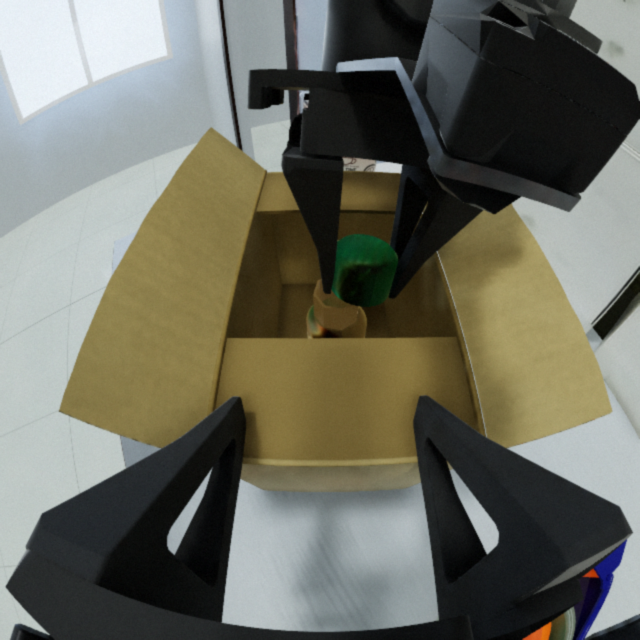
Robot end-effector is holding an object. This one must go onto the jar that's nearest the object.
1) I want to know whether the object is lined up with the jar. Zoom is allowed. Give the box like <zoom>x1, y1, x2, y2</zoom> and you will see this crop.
<zoom>290, 240, 460, 410</zoom>
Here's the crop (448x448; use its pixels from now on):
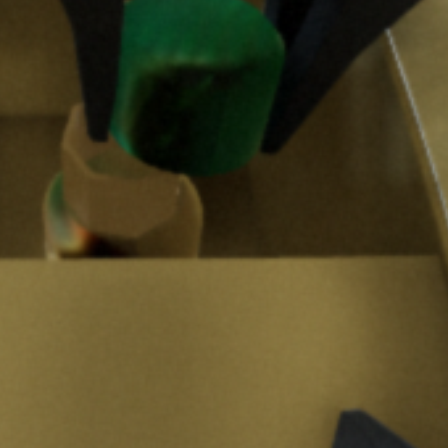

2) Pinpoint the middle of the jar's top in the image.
(125, 134)

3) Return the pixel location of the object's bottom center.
(184, 119)

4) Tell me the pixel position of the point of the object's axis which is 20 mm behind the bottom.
(201, 39)

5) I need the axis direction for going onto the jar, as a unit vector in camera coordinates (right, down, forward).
[0.01, 0.58, 0.81]

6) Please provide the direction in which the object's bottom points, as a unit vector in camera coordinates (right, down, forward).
[-0.08, 0.66, 0.75]

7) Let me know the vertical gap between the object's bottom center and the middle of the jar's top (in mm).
7 mm

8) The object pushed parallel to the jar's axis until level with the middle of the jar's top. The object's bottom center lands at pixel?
(180, 142)

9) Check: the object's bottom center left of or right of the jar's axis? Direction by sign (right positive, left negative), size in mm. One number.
+12

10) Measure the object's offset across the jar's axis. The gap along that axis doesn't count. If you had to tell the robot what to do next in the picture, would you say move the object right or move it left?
I'd say move it left.

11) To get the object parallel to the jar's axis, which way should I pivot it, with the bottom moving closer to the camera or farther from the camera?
farther

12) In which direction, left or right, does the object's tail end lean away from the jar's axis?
right

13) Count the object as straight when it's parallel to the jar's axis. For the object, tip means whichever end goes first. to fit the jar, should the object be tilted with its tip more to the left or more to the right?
right
